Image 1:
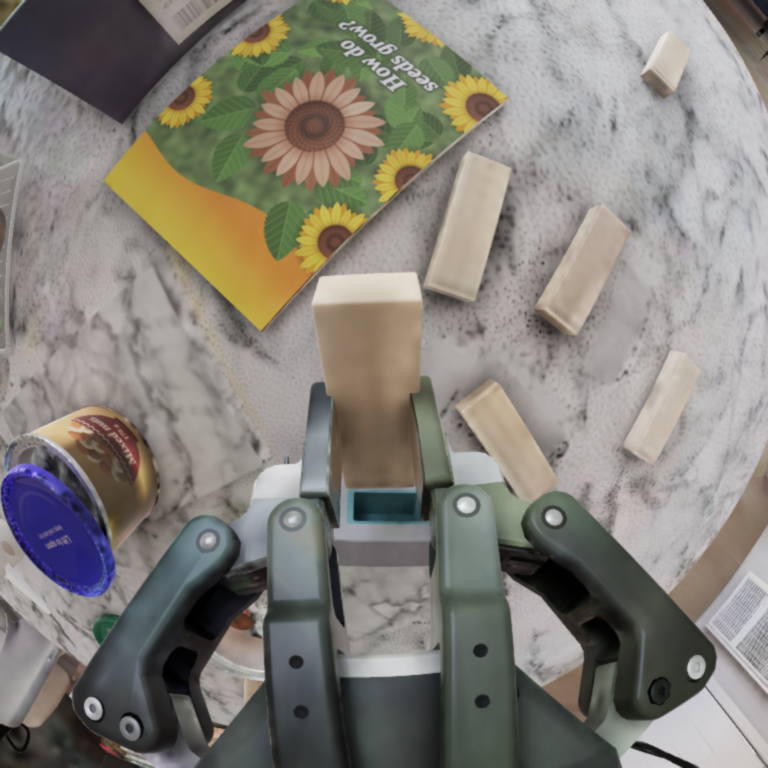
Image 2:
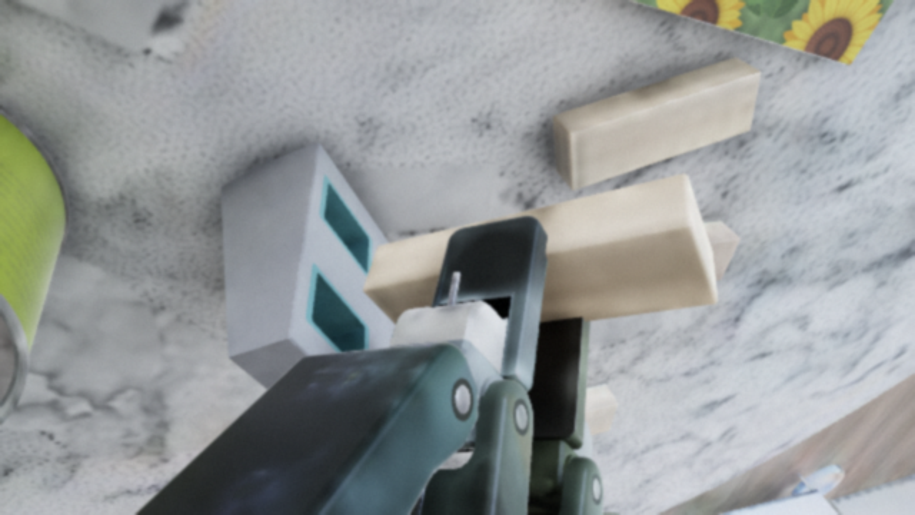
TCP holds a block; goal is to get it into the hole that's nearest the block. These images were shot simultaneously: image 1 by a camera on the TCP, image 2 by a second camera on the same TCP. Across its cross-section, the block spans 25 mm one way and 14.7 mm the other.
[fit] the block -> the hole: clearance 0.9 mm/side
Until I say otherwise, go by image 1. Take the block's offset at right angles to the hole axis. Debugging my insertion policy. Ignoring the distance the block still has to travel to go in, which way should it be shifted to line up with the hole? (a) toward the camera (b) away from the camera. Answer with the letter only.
b
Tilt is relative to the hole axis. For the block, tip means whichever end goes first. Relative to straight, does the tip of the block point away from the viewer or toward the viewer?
away
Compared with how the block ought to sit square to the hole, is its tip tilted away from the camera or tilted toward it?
Away from the camera
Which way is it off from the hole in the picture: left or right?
Left
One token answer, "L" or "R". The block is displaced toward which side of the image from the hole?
L
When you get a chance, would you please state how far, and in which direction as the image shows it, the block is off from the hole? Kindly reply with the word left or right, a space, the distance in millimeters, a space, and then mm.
left 3.9 mm
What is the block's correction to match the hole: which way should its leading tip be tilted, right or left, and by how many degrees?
Left, 5 degrees
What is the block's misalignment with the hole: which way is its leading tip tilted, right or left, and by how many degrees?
Right, 5 degrees
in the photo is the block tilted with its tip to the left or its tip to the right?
right
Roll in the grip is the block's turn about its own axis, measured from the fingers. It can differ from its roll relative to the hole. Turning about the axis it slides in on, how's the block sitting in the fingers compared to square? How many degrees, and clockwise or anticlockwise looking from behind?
2 degrees clockwise
